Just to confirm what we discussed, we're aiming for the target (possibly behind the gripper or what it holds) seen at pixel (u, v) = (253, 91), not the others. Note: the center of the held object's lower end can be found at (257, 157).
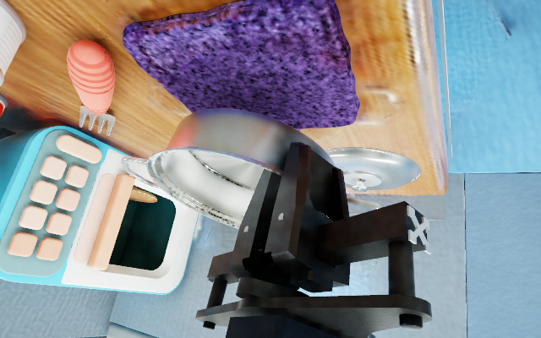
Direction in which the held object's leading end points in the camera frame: [0.29, -0.86, 0.43]
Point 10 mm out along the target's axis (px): (249, 107)
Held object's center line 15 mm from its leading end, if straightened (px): (252, 183)
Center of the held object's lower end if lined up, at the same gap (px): (240, 148)
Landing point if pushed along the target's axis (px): (268, 103)

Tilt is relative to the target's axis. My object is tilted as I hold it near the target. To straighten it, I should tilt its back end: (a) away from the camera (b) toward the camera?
a

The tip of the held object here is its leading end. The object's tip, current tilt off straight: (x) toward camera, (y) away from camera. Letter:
y

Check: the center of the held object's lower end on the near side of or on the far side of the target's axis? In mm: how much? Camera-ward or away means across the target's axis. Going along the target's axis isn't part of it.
8.7 mm to the far side

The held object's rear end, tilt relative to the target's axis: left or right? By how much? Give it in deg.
8° left

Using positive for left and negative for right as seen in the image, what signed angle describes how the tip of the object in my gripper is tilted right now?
-8°
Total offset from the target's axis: 13.3 mm
